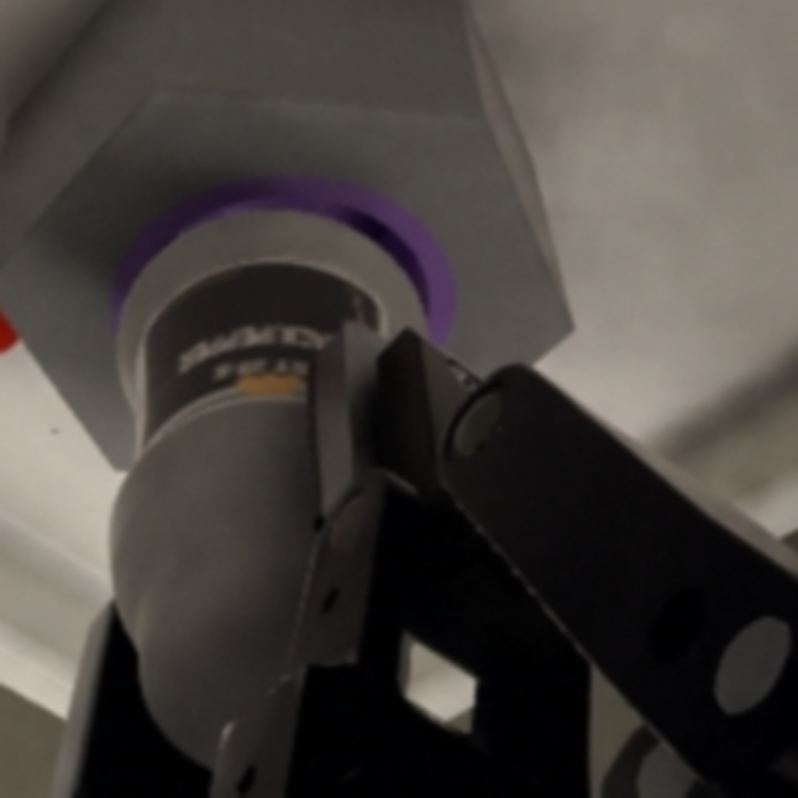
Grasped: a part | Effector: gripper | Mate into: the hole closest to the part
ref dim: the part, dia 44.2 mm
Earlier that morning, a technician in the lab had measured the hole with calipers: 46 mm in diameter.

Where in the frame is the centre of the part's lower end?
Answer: [272, 345]

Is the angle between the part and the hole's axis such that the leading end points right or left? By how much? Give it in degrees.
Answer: right, 1°

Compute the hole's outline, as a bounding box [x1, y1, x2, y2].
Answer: [137, 197, 429, 411]

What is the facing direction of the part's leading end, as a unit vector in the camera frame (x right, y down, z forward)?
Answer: [0.00, -0.42, 0.91]

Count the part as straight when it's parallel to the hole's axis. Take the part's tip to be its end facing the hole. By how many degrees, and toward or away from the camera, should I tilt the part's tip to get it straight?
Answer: 14 degrees, toward the camera.

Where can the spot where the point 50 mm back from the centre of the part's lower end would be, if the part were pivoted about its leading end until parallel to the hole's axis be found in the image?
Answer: [284, 641]

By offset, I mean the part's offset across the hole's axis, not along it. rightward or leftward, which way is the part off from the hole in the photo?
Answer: leftward

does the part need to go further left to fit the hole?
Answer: no

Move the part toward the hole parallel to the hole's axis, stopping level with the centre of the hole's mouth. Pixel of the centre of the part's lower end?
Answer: [269, 254]

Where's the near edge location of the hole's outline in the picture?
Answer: [279, 197]

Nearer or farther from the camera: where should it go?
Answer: farther

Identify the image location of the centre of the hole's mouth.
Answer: [283, 310]
